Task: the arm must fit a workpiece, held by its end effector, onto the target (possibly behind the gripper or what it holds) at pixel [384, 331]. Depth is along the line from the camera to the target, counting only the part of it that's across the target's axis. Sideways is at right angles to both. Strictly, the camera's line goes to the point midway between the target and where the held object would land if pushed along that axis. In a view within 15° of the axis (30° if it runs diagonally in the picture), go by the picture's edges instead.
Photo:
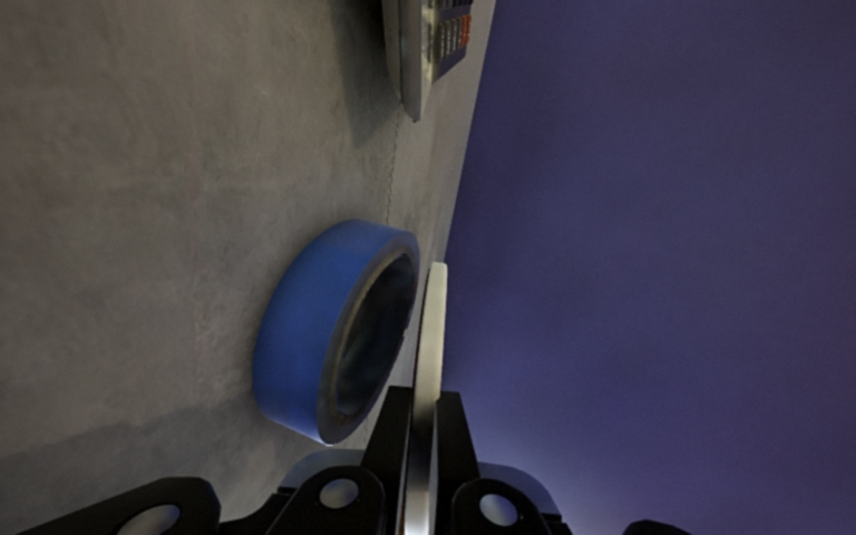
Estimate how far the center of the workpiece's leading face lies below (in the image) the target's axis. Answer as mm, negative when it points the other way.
13

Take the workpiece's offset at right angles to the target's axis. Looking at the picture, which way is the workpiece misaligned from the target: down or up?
Down

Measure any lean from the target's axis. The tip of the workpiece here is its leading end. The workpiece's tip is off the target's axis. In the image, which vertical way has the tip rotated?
Down

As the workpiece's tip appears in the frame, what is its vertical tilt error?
Tip tilted down

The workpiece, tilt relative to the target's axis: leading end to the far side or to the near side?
Near side

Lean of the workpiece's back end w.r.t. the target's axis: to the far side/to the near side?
Far side
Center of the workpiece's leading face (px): (421, 376)
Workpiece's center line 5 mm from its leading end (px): (432, 377)
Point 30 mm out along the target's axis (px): (446, 352)
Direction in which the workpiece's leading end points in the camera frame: [-1.00, -0.08, 0.06]

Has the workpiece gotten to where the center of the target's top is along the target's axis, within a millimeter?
No
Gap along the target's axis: 22 mm
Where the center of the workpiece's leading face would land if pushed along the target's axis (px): (376, 360)
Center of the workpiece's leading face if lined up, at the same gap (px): (429, 346)
